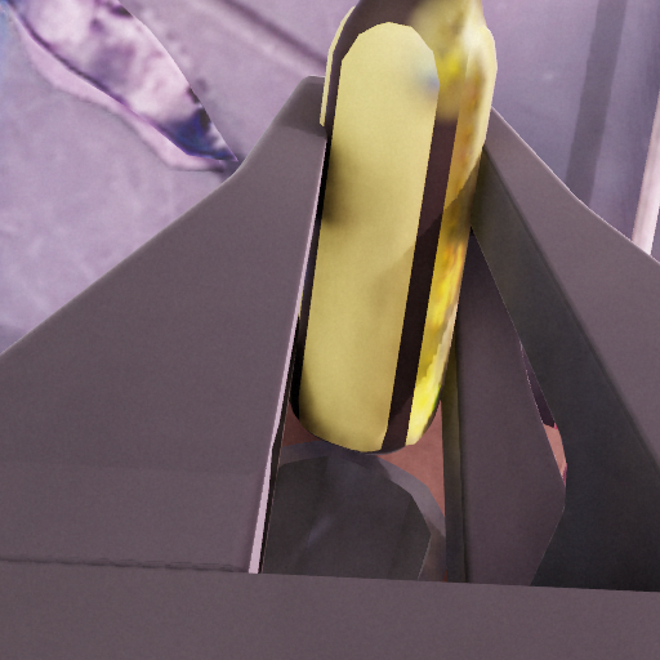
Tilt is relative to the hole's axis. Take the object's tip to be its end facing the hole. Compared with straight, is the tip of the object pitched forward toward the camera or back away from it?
The tip is pitched forward toward the camera.

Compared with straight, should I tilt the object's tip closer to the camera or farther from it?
Farther from the camera.

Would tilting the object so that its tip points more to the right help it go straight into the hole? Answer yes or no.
no

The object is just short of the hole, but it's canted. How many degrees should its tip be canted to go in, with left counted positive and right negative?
+5°

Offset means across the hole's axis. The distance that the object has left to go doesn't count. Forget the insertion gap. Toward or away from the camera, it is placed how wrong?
Too far away from the camera
